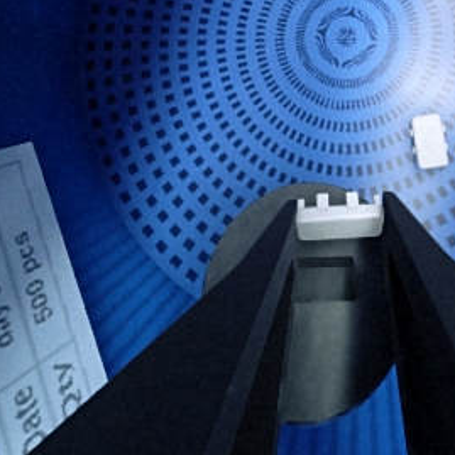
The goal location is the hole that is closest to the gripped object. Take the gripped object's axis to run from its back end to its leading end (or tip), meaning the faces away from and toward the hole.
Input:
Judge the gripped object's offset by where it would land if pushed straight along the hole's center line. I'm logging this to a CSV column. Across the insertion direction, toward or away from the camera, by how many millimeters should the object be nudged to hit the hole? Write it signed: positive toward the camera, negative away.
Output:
12
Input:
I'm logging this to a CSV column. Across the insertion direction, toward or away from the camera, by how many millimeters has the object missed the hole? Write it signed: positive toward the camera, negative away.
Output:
-12
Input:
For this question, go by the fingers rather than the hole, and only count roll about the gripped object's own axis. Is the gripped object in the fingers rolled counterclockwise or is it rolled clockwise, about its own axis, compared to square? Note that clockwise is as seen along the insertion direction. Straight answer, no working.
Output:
counterclockwise
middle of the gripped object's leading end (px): (339,228)
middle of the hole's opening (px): (306,278)
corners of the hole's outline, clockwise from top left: (257,258), (355,255), (358,300), (253,303)
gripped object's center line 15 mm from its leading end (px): (339,205)
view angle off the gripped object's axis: 22 degrees
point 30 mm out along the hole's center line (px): (299,238)
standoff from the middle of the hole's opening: 3 mm
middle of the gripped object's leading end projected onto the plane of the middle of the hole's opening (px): (339,232)
